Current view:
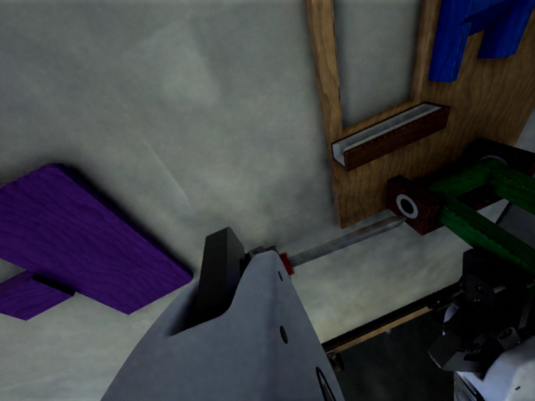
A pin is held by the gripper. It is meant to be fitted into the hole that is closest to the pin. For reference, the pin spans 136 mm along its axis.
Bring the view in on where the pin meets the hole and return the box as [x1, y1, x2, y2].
[350, 170, 450, 270]
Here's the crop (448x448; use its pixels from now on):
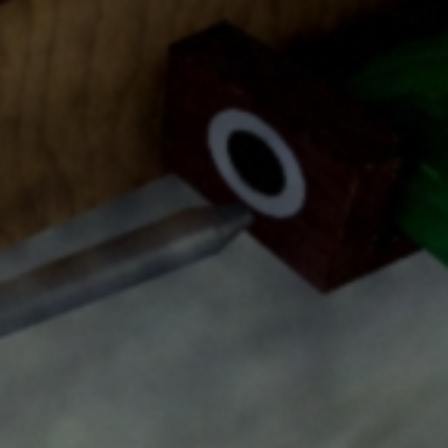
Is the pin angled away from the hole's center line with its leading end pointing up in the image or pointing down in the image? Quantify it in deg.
3 deg down
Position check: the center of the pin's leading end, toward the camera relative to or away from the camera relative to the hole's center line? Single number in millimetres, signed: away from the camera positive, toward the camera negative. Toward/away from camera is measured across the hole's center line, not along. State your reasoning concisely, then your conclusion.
Leading end at [247, 213], hole at [255, 162]
Gap along the axis ≈ 7.8 mm
Pushed straight in, it lands at [288, 194]
Its miss has a component of 8.8 px toward the camera
Scale that way ≈ 3.39 px/mm
Offset = 8.8 / 3.39 = 2.6 mm
So: -2.6
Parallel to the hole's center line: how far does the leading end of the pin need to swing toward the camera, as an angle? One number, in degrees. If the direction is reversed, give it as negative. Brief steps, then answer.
If it were straight, the pin would be seen about 61° from end-on
It's seen about 67° from end-on
Its tail end leans 67 - 61 = 6° away from the camera, so its leading end points toward the camera
So: -6
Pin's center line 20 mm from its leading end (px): [135, 257]
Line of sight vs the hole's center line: 59 deg
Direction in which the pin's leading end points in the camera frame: [0.91, -0.40, -0.12]
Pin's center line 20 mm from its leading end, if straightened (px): [142, 260]
